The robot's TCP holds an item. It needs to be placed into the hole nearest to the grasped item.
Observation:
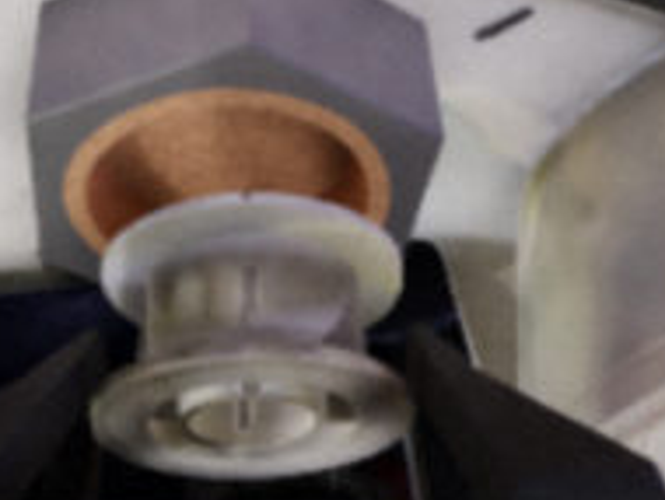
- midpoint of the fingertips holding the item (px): (256, 354)
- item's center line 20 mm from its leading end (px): (254, 371)
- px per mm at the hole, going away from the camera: 3.0
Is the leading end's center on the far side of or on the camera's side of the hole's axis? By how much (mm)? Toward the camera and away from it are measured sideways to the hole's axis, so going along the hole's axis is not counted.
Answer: 3.1 mm to the camera's side
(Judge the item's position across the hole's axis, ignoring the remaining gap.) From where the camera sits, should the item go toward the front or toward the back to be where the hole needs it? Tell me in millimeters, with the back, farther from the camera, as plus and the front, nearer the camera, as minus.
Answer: +3.1 mm
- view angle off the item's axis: 60.5 degrees
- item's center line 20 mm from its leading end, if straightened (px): (257, 366)
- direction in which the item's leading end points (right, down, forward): [-0.01, -0.85, 0.52]
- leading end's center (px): (254, 275)
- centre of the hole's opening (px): (230, 205)
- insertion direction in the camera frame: [-0.03, -0.80, 0.59]
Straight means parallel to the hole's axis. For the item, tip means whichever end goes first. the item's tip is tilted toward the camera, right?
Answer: yes
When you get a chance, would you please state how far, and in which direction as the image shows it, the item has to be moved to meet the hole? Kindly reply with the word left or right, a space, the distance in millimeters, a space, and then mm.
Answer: left 4.5 mm
